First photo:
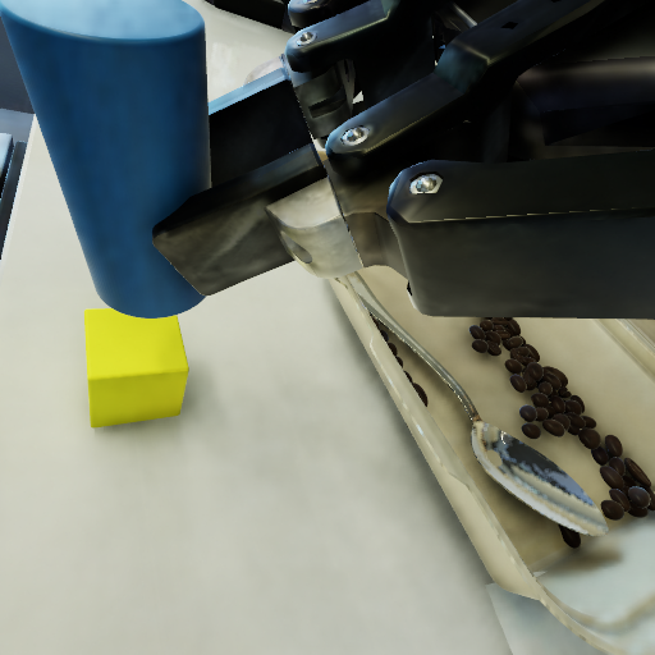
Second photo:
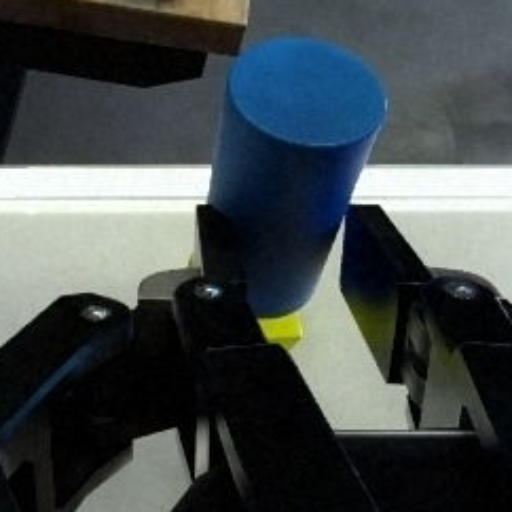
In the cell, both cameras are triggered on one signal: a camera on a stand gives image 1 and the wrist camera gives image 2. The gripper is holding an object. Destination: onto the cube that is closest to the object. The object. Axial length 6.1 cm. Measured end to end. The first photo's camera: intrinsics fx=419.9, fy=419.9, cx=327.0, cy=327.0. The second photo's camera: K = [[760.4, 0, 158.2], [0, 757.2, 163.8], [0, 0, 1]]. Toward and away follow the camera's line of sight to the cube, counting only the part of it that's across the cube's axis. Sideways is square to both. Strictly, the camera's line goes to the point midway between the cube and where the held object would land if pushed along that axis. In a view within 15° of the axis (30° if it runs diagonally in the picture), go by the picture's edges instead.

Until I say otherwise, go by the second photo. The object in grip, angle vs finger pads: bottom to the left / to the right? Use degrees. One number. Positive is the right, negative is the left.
-3
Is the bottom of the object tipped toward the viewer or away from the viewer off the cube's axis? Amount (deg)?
8° toward
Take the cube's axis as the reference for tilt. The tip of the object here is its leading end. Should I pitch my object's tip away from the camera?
Yes.
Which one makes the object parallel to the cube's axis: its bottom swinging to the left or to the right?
Left
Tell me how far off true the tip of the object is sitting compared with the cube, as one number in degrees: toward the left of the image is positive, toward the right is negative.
-6°
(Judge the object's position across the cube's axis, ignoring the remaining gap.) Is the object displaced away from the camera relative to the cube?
No
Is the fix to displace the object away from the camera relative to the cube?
Yes
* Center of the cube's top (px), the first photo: [136, 338]
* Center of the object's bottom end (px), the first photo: [156, 277]
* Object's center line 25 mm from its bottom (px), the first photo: [142, 196]
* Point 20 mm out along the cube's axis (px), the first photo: [138, 292]
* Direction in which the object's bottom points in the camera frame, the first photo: [-0.18, 0.64, 0.75]
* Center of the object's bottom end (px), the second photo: [257, 266]
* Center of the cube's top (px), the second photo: [246, 293]
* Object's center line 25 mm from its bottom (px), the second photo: [275, 205]
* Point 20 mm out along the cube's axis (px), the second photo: [261, 265]
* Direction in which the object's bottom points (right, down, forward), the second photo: [-0.07, 0.65, 0.76]
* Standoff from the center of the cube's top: 28.9 mm
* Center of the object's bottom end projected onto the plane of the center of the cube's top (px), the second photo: [235, 306]
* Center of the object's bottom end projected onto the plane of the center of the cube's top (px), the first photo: [150, 346]
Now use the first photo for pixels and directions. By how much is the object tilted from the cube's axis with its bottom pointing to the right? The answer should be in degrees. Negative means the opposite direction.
10
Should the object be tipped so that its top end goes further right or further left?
right
